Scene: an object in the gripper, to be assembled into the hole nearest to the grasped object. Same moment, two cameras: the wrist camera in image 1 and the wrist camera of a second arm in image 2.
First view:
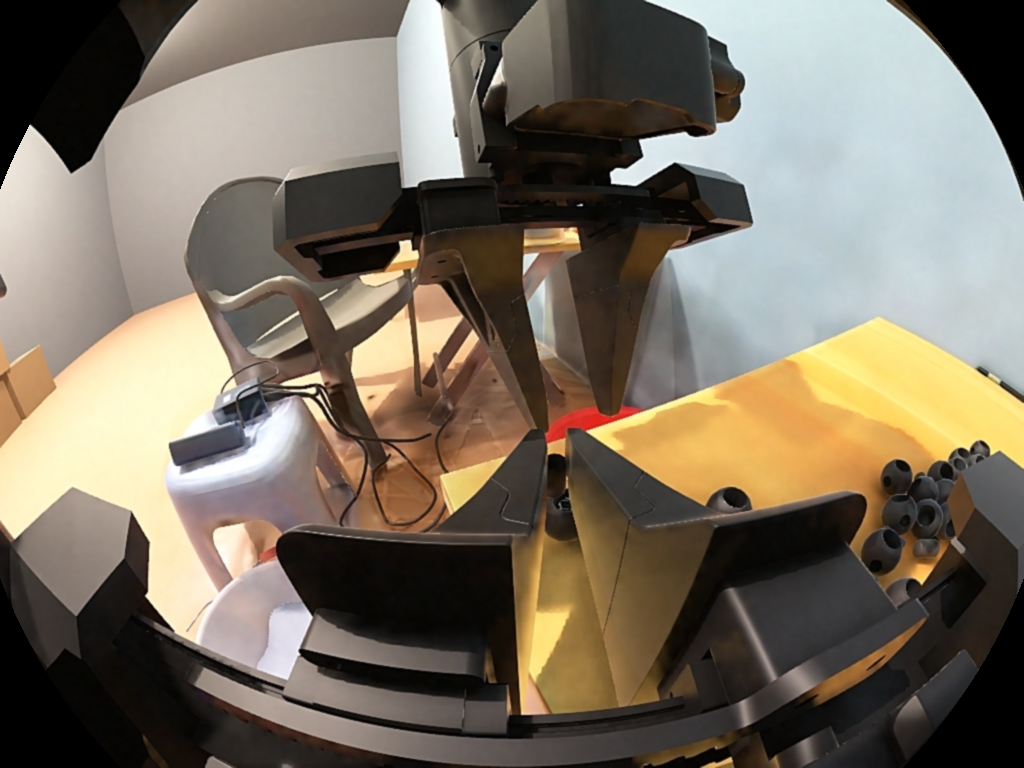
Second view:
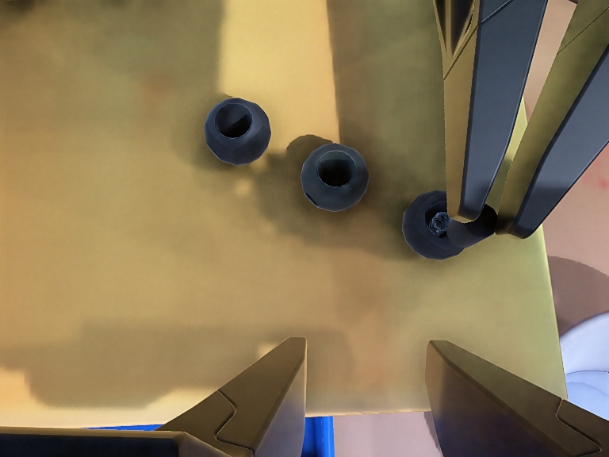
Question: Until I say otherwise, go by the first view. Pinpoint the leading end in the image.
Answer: (553,489)

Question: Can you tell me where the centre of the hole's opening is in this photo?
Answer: (567,500)

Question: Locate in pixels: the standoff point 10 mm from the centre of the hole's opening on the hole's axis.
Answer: (568,477)

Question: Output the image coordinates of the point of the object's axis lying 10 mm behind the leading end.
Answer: (554,467)

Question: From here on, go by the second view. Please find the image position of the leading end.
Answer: (462,232)

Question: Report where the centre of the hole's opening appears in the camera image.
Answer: (445,219)

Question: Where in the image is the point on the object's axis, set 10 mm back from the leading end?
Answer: (477,222)

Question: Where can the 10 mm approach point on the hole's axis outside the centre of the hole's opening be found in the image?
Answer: (457,209)

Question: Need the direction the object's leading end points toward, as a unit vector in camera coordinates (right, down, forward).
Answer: [0.00, 0.22, 0.98]

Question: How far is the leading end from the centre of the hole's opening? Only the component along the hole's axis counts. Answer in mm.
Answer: 2.6 mm

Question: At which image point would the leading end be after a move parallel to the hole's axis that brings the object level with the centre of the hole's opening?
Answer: (458,234)

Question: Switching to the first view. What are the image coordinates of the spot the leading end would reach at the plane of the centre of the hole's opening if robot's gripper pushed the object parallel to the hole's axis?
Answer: (553,495)

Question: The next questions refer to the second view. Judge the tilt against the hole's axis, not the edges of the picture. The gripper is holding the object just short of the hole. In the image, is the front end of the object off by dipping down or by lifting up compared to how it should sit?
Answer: down

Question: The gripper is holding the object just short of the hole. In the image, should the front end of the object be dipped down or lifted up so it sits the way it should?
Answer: up

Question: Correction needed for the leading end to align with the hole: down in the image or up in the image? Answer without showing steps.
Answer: Up

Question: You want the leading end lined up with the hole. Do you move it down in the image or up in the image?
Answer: Up

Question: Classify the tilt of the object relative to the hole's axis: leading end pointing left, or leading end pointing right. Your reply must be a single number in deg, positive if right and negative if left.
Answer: -1

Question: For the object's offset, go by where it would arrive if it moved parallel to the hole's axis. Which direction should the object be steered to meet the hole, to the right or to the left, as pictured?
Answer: It should be steered to the left.

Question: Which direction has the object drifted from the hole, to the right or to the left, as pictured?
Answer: It has drifted to the right.

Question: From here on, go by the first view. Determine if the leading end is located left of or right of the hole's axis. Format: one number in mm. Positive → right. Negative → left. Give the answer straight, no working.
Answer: -4.5

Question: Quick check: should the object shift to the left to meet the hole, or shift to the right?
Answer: It should shift to the right.
